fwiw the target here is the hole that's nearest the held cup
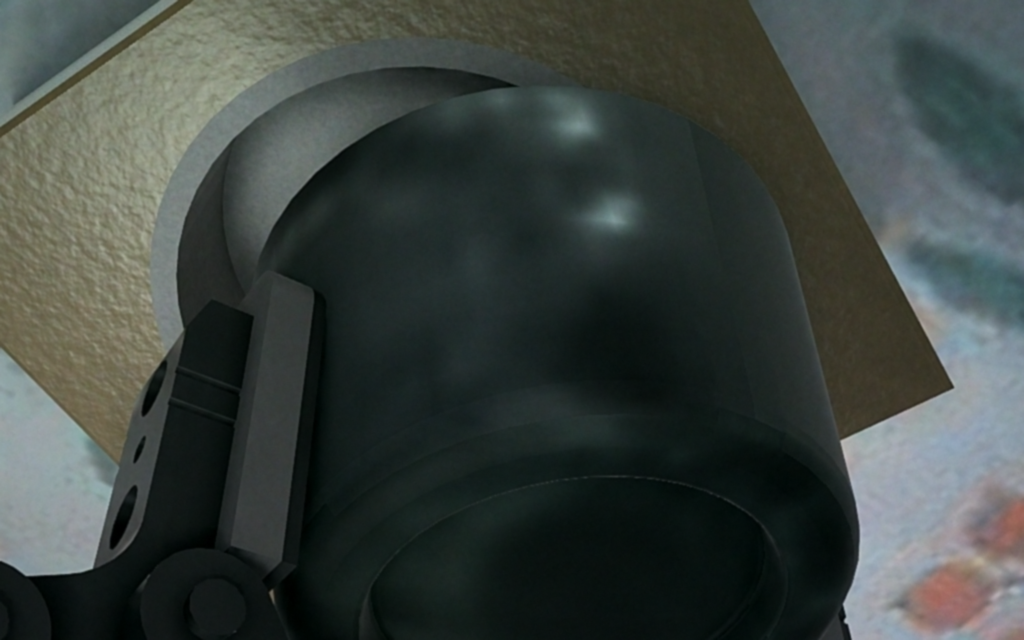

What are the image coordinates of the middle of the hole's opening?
(427, 311)
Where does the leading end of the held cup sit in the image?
(525, 325)
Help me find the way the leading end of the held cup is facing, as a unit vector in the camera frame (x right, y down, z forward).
[-0.10, -0.65, 0.75]
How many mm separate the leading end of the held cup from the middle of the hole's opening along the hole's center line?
13.4 mm
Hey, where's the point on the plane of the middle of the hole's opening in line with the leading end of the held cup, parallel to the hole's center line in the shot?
(526, 282)
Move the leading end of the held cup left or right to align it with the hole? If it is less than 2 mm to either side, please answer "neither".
left
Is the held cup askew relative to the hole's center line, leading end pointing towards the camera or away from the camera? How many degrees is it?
towards, 10°
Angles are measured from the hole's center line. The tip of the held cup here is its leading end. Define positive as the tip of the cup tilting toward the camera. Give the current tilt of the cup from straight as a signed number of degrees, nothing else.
10
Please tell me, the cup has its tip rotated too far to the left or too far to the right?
Too far to the left.
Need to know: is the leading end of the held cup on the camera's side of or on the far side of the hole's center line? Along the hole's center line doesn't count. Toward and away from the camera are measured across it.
camera's side
